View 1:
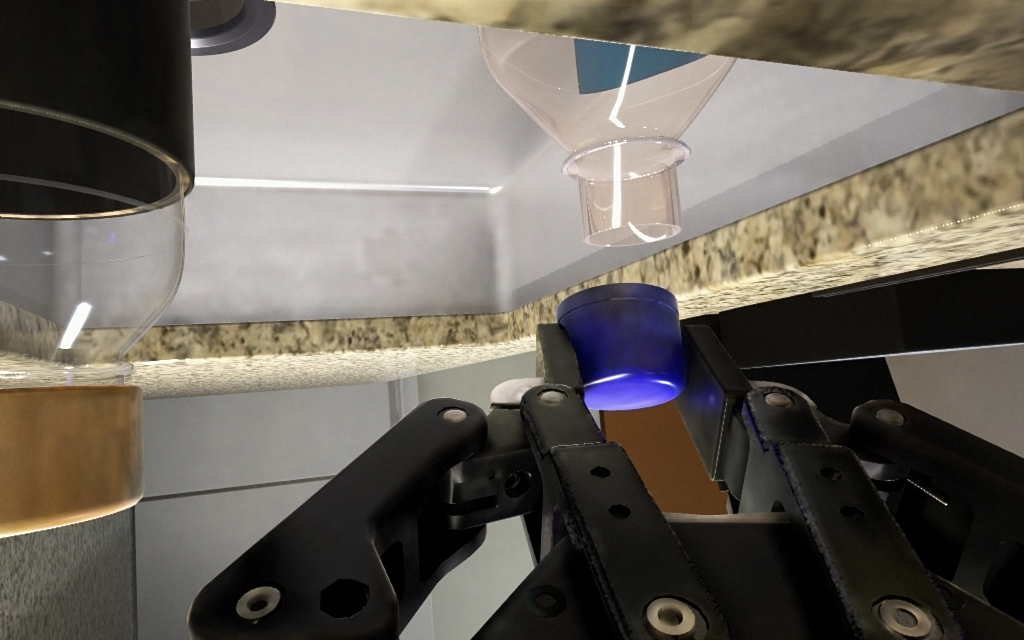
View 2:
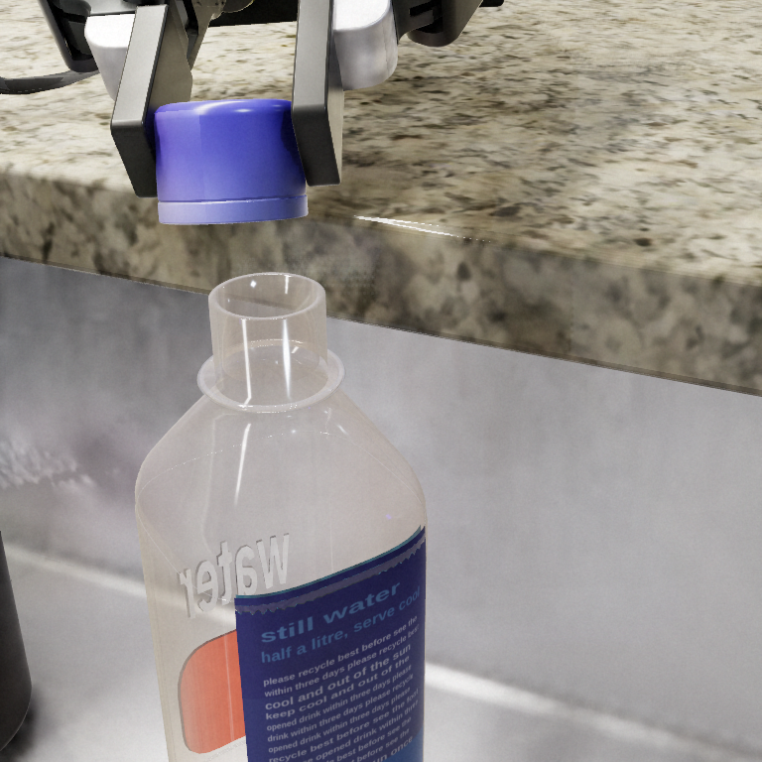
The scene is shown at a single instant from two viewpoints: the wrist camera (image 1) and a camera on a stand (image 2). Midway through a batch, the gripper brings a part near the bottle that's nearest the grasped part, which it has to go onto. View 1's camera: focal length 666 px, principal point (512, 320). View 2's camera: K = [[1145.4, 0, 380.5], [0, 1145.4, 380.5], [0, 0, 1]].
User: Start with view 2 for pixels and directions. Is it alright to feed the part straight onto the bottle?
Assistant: Not yet. Tilt the part's rear end 17° to the near side, pivoting on its leading end. Shift the part 5.9 mm right. Then push it straight on.
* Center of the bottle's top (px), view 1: (632, 235)
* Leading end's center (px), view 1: (616, 308)
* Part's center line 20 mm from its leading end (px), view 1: (622, 383)
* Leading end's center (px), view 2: (234, 218)
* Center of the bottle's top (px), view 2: (267, 295)
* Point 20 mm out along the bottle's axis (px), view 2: (262, 207)
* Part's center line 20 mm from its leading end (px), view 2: (227, 119)
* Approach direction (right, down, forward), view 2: [0.01, 0.88, 0.48]
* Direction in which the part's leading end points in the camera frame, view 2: [0.04, 0.98, 0.20]
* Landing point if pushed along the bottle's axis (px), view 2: (239, 298)
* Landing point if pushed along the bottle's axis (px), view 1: (609, 238)
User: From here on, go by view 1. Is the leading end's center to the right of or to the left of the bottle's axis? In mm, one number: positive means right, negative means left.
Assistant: -5.9
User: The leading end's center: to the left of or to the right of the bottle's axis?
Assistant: Left
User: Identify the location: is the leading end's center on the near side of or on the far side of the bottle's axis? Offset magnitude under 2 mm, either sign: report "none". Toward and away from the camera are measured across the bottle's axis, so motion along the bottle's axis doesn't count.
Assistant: none
